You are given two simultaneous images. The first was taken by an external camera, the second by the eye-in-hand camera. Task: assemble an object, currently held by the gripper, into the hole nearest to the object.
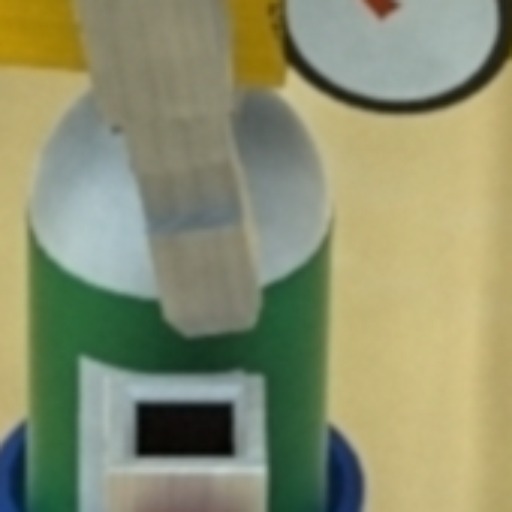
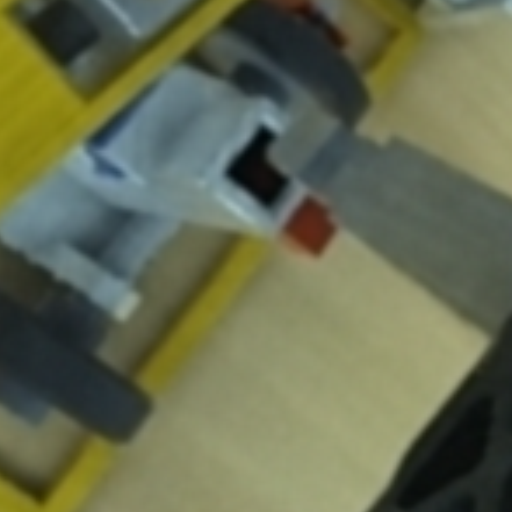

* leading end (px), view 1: (218, 310)
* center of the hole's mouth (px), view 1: (185, 421)
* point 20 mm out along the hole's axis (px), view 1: (187, 247)
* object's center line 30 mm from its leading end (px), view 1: (167, 77)
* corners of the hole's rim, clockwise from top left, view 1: (129, 388), (238, 388), (240, 454), (130, 454)
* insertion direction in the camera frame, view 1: [0.00, 0.76, 0.65]
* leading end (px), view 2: (298, 142)
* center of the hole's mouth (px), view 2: (268, 166)
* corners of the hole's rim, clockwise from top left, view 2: (264, 117), (314, 157), (271, 216), (219, 175)
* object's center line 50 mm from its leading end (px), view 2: (472, 253)
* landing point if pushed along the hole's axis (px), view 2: (270, 141)
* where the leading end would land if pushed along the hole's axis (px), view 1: (216, 408)
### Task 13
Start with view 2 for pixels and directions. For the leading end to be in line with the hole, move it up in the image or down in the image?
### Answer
down
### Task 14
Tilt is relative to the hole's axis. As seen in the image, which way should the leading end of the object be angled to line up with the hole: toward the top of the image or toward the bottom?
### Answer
bottom
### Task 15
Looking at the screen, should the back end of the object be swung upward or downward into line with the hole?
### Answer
upward
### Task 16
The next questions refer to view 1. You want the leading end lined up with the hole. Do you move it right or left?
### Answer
left
